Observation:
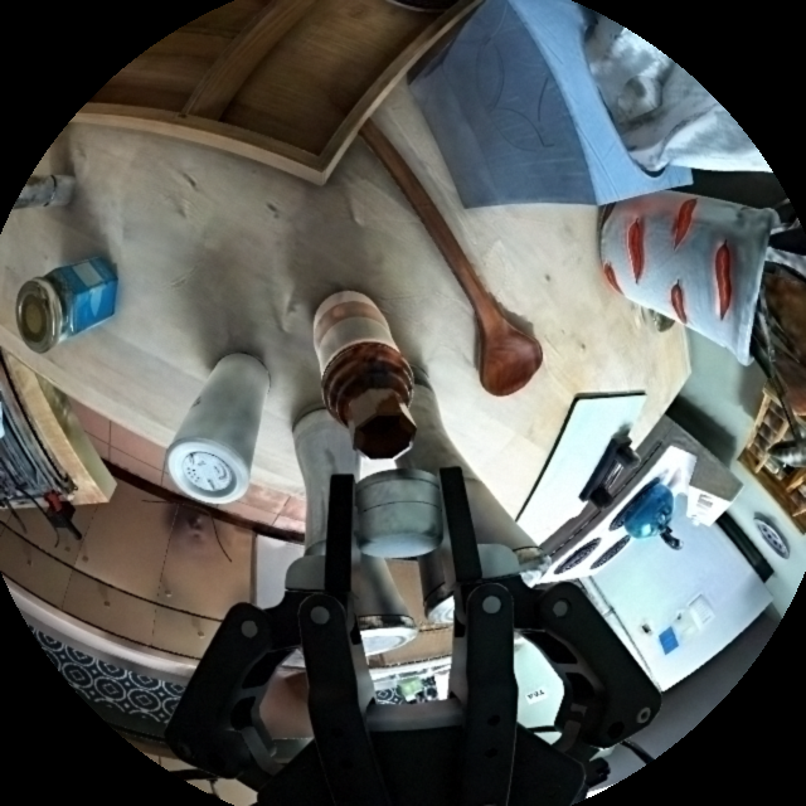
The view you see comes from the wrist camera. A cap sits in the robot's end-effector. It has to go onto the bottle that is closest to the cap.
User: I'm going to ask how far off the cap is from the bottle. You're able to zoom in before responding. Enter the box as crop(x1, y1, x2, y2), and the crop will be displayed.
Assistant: crop(290, 380, 500, 590)
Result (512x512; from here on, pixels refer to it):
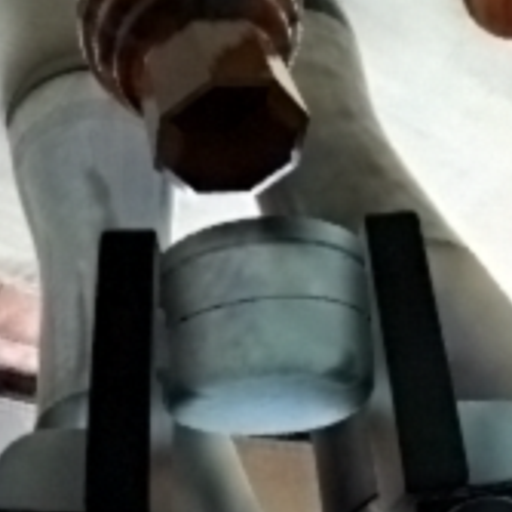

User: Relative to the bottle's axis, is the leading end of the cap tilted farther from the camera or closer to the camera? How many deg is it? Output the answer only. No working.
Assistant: Closer, 11°

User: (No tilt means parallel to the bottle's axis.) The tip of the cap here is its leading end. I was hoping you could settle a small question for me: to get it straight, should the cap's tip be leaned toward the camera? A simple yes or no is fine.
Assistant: No

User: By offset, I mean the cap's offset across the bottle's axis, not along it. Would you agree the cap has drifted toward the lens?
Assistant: No

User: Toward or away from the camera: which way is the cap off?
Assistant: Away from the camera

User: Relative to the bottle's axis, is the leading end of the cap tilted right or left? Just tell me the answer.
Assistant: Right

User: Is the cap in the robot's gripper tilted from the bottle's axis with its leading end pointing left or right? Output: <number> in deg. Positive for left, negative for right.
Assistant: -13
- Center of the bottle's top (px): (232, 142)
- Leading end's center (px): (262, 269)
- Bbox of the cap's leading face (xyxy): [154, 212, 368, 312]
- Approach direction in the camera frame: [-0.25, -0.52, 0.81]
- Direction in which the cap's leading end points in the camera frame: [-0.06, -0.72, 0.69]
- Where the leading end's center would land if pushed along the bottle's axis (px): (234, 183)
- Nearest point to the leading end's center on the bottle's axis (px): (261, 227)
